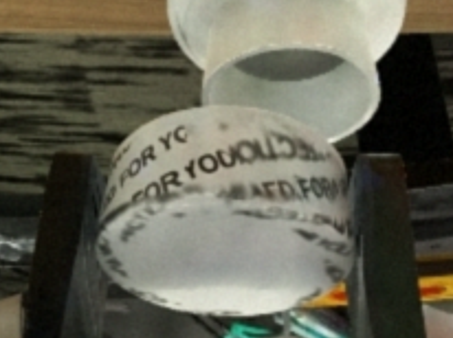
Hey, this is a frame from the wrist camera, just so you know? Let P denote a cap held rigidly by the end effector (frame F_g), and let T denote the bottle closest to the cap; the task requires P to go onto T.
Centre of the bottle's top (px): (290, 102)
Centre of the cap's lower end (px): (228, 175)
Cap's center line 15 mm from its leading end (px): (224, 254)
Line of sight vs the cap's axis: 55°
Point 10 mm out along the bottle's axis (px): (292, 151)
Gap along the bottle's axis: 12 mm
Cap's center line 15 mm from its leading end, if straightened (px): (226, 258)
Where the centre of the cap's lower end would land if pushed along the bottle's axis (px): (230, 115)
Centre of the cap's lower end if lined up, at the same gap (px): (293, 163)
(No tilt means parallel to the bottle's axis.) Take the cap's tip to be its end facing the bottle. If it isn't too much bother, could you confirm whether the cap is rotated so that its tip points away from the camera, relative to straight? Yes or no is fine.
Yes
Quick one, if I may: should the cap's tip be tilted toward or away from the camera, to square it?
Toward
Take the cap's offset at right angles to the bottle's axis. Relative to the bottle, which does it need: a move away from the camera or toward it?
toward
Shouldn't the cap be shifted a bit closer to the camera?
Yes
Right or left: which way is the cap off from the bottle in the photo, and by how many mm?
Left, 10 mm
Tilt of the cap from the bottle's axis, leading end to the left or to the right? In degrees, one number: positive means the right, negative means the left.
1
